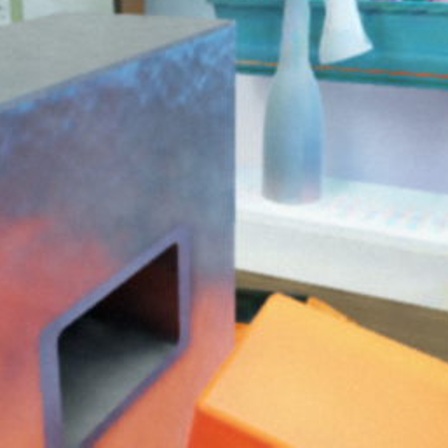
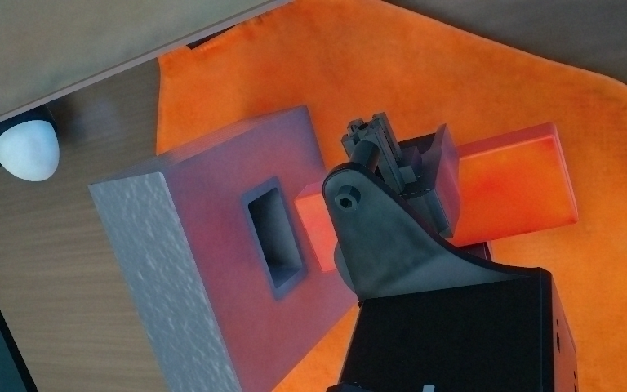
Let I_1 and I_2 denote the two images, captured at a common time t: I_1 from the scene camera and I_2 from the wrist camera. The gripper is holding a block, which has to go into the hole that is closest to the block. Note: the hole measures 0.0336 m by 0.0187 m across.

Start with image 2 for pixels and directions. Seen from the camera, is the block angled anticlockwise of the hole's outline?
Yes

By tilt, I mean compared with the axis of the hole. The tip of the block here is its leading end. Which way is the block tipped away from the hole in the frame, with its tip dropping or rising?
dropping

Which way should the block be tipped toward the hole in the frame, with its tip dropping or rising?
rising

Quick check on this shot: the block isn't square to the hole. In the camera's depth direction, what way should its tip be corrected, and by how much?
Away from the camera, 11.1°

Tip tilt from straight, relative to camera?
11.1° toward the camera.

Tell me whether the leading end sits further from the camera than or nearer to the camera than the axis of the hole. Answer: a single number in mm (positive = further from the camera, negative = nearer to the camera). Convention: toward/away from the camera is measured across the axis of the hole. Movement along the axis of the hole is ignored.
2
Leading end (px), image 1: (227, 379)
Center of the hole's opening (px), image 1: (126, 339)
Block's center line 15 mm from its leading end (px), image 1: (331, 428)
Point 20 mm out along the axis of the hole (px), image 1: (253, 375)
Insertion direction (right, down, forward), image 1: [-0.85, -0.12, 0.52]
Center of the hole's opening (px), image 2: (276, 237)
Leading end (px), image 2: (313, 229)
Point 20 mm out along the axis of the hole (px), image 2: (320, 233)
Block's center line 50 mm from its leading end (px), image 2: (449, 198)
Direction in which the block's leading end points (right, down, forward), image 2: [-0.89, 0.22, 0.41]
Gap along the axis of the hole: 16 mm
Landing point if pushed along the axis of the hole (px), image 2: (279, 232)
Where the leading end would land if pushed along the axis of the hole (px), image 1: (130, 350)
